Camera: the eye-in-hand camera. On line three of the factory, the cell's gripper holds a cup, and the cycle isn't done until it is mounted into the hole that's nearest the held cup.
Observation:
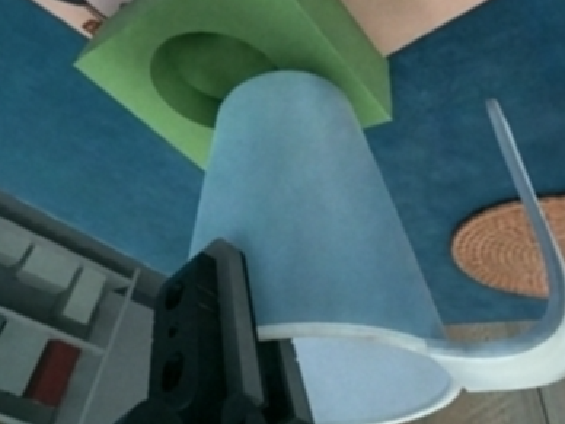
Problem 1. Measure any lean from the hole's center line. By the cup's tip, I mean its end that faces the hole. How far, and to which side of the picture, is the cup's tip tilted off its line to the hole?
9.7° to the left
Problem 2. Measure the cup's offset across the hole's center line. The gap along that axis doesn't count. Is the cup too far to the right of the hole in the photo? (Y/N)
Y
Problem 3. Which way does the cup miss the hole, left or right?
right
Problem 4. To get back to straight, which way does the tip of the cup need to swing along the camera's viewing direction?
Toward the camera
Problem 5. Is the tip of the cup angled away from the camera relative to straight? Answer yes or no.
yes
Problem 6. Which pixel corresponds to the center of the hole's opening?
(216, 87)
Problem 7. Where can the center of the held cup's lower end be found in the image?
(284, 119)
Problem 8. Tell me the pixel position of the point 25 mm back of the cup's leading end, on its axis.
(288, 162)
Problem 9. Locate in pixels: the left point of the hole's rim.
(149, 69)
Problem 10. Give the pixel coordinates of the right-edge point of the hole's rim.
(285, 105)
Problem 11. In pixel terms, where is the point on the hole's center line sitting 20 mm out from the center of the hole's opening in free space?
(205, 118)
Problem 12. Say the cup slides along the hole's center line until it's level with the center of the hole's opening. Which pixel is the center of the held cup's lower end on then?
(286, 108)
